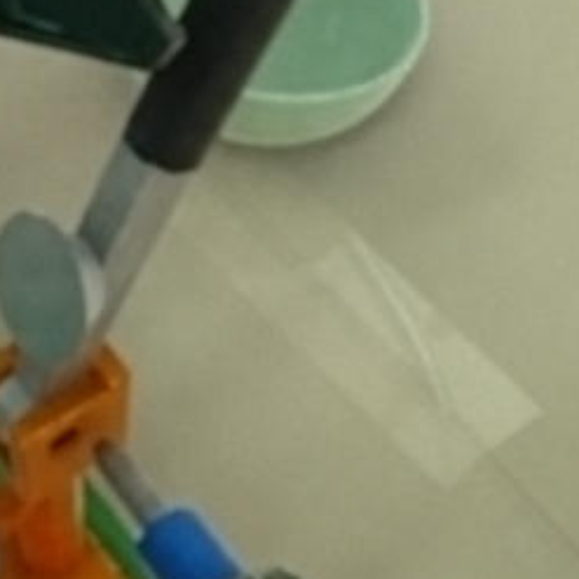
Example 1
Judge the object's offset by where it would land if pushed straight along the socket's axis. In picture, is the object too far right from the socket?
Yes

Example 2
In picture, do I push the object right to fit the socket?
No

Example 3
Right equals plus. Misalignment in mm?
4.5 mm

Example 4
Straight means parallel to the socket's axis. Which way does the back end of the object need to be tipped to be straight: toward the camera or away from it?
The back end needs to be tipped away from the camera.

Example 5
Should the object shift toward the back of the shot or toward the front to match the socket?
Toward the front

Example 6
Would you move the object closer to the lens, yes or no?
Yes

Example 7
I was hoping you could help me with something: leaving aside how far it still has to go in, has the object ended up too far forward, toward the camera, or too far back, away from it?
back
